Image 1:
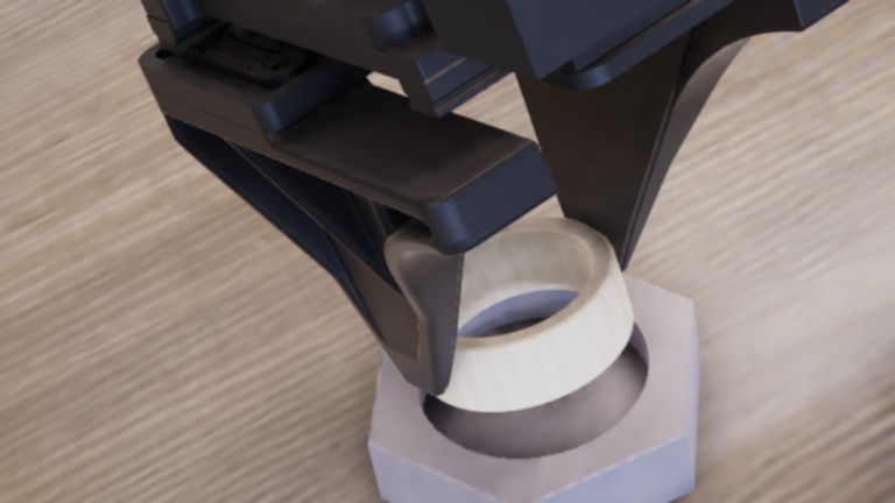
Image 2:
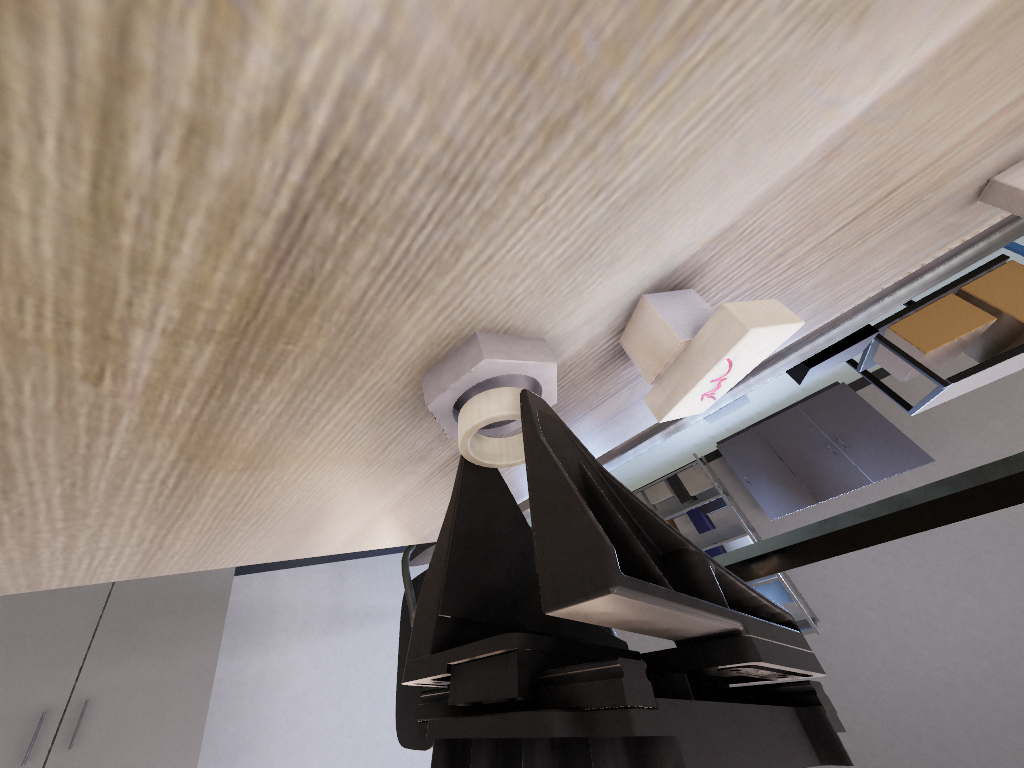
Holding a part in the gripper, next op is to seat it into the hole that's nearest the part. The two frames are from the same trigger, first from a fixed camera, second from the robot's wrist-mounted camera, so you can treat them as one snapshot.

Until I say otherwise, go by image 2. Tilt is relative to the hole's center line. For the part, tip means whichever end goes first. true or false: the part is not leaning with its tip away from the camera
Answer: false
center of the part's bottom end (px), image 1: [527, 342]
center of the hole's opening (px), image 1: [532, 369]
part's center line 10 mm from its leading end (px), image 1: [513, 301]
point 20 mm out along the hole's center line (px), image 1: [518, 297]
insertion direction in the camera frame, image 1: [0.15, 0.71, 0.69]
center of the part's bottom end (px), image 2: [503, 417]
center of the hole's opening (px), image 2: [498, 404]
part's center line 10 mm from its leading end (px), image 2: [505, 435]
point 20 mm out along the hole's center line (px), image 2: [510, 440]
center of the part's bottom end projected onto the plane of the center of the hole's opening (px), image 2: [498, 404]
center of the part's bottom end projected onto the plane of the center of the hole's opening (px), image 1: [532, 369]
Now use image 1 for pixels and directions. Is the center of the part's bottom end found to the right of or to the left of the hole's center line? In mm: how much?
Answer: 0.0 mm
